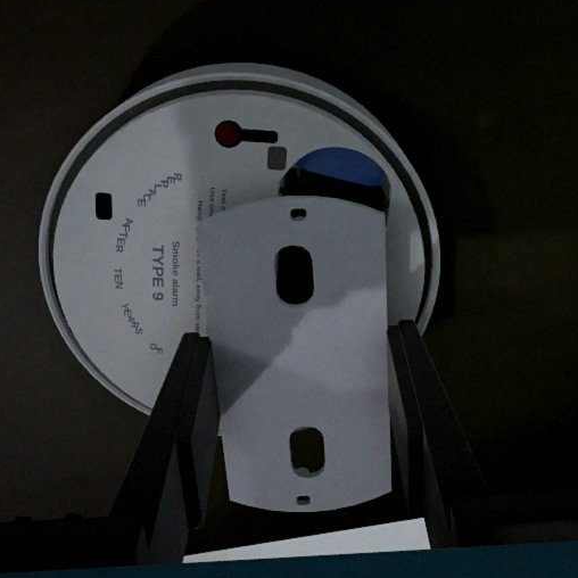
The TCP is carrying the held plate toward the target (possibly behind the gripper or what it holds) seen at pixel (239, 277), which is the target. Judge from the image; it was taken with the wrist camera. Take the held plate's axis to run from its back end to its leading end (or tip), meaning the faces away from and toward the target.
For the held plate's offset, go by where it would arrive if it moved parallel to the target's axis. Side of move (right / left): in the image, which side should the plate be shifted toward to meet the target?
Left
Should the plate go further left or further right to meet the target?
left
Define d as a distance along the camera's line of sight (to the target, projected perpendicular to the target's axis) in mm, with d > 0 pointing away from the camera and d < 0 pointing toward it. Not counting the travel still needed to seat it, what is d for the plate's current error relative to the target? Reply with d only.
16.8
